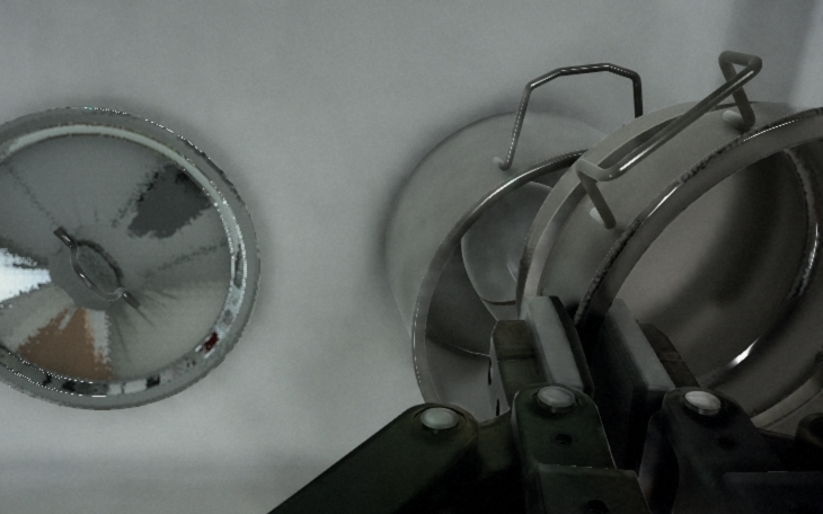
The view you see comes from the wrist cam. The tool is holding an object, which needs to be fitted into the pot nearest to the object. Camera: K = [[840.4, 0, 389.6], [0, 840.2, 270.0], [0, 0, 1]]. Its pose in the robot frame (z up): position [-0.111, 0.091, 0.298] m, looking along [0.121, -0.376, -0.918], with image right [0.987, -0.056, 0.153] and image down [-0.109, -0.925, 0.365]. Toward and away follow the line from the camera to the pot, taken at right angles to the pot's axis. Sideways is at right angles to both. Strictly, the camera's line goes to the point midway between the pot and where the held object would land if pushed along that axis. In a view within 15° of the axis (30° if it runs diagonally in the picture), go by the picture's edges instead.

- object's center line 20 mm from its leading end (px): (716, 299)
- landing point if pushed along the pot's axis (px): (652, 249)
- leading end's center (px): (669, 263)
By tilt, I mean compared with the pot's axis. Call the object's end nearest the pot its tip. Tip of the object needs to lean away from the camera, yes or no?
Yes
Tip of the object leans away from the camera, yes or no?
No
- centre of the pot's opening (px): (592, 328)
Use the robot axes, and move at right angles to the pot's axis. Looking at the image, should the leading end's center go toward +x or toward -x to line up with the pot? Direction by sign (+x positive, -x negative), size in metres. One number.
-0.0151
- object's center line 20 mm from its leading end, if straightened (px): (710, 294)
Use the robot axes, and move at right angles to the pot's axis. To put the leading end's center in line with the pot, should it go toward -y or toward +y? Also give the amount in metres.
0.0205 m -y
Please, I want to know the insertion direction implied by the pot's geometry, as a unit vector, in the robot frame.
[0.00, 0.00, -1.00]
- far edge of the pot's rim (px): (694, 420)
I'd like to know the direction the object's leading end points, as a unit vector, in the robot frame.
[-0.08, 0.07, -0.99]
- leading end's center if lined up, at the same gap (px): (606, 344)
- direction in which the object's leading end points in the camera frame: [-0.23, -0.42, 0.88]
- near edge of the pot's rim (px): (475, 222)
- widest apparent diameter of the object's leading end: 337 px
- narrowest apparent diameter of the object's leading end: 258 px
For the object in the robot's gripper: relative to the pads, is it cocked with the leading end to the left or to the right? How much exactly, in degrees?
14 degrees left
